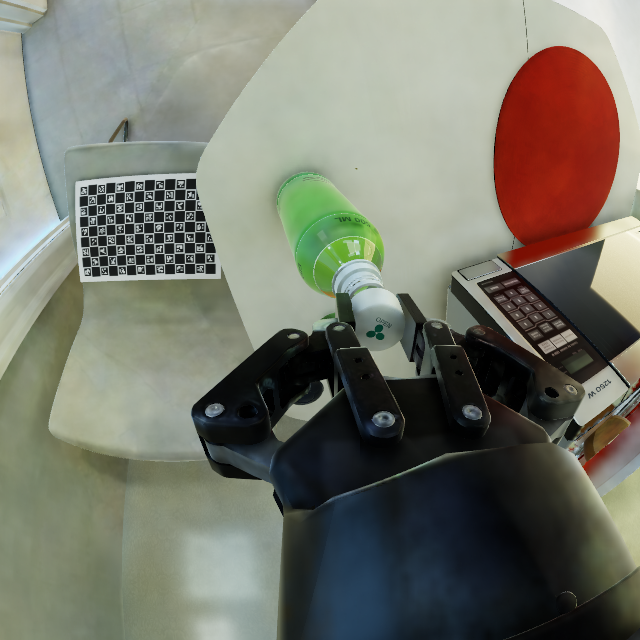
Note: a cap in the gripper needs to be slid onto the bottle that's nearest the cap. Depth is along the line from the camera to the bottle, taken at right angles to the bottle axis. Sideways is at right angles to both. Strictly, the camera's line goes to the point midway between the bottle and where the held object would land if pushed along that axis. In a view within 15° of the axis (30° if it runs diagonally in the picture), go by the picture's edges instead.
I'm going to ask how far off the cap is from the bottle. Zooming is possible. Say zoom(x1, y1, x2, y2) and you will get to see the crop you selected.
zoom(320, 250, 430, 360)
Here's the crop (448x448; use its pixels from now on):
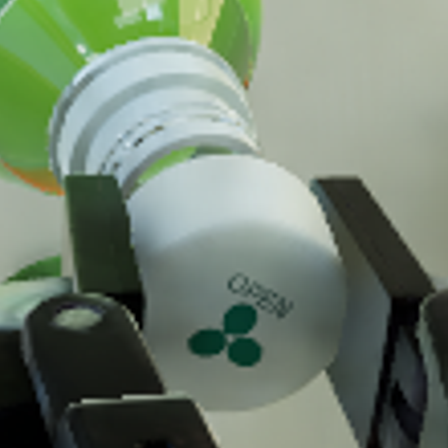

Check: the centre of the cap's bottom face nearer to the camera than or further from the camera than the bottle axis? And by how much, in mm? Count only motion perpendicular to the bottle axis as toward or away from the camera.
Nearer, 3.5 mm

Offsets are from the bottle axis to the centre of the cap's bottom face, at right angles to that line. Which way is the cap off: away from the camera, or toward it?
toward

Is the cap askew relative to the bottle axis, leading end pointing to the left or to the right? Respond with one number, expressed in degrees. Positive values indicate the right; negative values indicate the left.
+8

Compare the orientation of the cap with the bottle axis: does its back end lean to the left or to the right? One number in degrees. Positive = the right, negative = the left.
-8

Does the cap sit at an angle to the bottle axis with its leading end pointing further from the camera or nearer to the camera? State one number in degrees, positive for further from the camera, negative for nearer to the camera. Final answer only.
+11

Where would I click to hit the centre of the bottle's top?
(192, 206)

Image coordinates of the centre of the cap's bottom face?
(217, 249)

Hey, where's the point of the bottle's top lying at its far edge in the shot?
(223, 261)

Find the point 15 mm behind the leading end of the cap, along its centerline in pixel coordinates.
(233, 313)

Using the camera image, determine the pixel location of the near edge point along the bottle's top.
(157, 147)

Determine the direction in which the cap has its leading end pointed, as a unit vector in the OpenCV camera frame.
[0.00, -0.55, 0.83]

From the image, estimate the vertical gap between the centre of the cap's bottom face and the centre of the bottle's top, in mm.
14.1 mm

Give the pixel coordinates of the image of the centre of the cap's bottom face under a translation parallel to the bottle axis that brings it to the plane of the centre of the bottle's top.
(182, 190)
